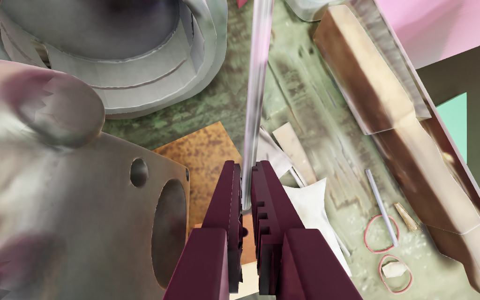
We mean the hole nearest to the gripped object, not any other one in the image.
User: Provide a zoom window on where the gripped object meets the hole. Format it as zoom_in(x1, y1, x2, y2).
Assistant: zoom_in(180, 100, 330, 250)
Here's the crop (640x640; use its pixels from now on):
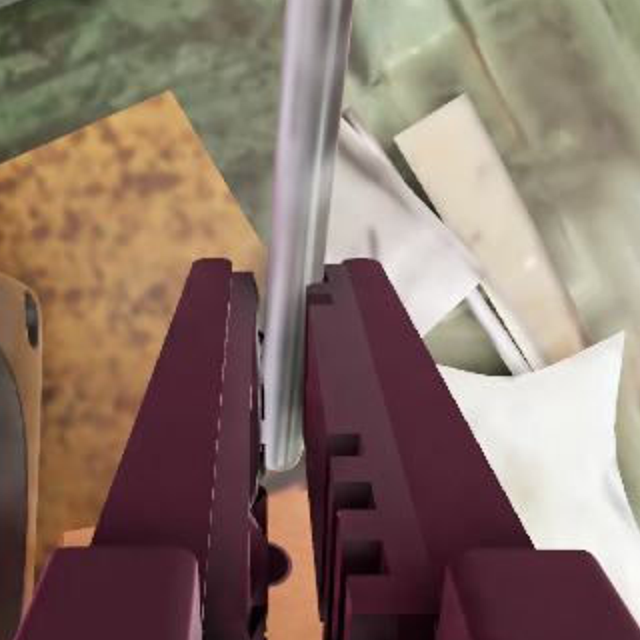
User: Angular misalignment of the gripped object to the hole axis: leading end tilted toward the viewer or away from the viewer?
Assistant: Away
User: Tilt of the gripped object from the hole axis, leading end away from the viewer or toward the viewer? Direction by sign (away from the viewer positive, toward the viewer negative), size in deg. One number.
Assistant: 9
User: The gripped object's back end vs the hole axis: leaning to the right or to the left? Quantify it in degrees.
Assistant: 0 degrees
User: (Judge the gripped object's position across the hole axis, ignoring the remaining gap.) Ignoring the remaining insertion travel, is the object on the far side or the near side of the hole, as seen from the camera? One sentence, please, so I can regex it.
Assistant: It is on the near side.
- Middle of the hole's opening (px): [263, 563]
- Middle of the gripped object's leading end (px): [278, 454]
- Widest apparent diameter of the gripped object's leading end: 48 px
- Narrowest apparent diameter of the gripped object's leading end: 37 px
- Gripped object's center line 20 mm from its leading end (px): [292, 298]
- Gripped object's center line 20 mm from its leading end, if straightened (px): [295, 282]
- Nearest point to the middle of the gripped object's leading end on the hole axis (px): [276, 435]
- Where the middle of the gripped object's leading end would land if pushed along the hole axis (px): [265, 586]
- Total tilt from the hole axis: 9 degrees
